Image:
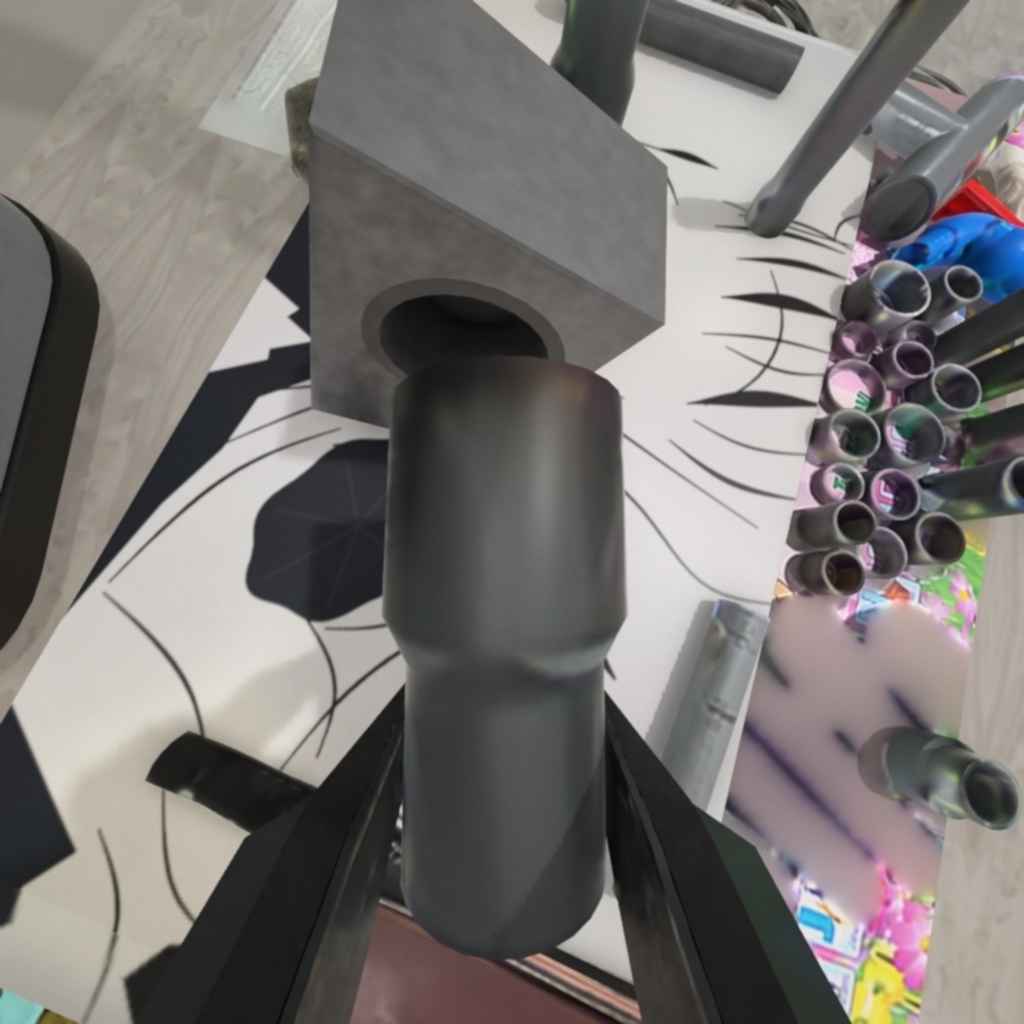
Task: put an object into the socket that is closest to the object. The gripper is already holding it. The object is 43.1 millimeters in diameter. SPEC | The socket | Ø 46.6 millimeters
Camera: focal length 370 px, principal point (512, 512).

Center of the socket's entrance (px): (465, 357)
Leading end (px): (506, 414)
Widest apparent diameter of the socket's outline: 172 px
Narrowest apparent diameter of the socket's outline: 98 px
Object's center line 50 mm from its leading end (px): (505, 681)
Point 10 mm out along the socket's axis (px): (461, 390)
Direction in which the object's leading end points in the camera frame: [0.00, -0.99, 0.11]

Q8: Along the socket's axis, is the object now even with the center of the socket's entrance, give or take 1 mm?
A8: No
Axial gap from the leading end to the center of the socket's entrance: 29 mm
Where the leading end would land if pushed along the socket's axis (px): (519, 286)
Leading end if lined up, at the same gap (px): (453, 454)

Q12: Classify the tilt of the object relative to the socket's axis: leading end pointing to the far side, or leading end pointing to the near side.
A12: Near side

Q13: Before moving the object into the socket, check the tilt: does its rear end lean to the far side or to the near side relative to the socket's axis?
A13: Far side

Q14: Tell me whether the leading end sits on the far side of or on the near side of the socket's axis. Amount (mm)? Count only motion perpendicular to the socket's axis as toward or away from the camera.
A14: Near side, 29 mm

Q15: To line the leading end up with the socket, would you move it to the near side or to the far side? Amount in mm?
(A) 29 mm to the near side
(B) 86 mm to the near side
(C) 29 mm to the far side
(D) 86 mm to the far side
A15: C

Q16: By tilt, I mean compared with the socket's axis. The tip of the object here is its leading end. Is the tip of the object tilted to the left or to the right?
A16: The tip is tilted to the left.

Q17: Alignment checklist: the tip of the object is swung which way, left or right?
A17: left

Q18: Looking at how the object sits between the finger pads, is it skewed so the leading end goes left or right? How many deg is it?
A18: Left, 2.5 deg
